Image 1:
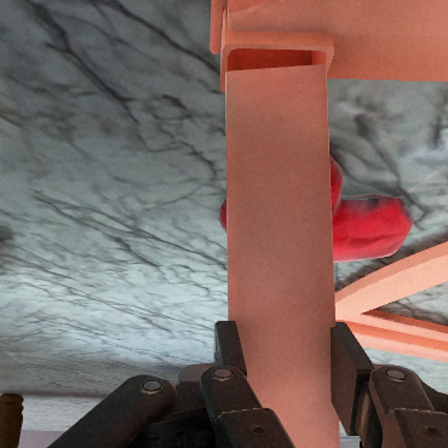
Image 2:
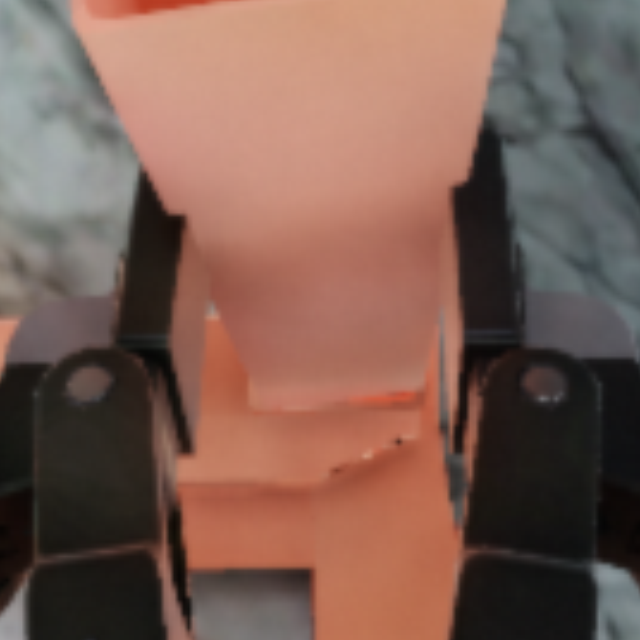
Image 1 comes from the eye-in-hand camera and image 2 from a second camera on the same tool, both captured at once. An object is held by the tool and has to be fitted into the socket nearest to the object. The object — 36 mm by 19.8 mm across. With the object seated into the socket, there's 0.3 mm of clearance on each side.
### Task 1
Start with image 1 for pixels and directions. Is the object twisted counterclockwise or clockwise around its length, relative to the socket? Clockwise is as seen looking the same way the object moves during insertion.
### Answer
counterclockwise

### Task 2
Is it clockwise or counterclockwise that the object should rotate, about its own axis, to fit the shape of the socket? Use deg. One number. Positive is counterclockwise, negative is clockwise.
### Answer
-7.1

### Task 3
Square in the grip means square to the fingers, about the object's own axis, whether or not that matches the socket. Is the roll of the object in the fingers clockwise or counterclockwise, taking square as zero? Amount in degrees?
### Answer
counterclockwise, 7.6 degrees

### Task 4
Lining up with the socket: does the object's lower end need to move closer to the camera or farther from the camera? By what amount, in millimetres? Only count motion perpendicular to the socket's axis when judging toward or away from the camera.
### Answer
closer, 0.3 mm

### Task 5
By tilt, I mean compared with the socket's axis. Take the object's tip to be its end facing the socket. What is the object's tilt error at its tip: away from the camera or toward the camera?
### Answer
The tip is off by 14.6° toward the camera.

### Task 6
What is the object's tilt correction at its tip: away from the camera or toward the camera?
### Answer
The tip needs 14.6° away from the camera.

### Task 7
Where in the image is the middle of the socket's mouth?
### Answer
[274, 70]

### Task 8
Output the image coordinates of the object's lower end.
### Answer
[274, 82]

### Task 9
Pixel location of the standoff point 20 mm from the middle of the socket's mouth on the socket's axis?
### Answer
[276, 113]

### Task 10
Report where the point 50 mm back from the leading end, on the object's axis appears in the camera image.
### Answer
[277, 211]

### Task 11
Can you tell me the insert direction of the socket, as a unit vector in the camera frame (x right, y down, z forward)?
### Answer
[0.03, -0.93, 0.36]

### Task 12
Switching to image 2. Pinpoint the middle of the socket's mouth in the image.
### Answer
[337, 358]

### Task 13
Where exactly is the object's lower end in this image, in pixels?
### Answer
[338, 356]

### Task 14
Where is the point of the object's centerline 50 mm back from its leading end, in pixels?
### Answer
[330, 288]

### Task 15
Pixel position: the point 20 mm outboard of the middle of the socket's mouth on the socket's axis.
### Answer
[338, 359]

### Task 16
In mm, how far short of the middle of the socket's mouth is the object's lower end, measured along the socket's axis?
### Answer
5.3 mm

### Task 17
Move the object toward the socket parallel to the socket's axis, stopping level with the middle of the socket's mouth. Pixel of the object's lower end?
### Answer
[338, 356]

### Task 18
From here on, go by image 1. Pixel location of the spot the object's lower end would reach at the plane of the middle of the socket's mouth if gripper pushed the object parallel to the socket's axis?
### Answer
[273, 71]
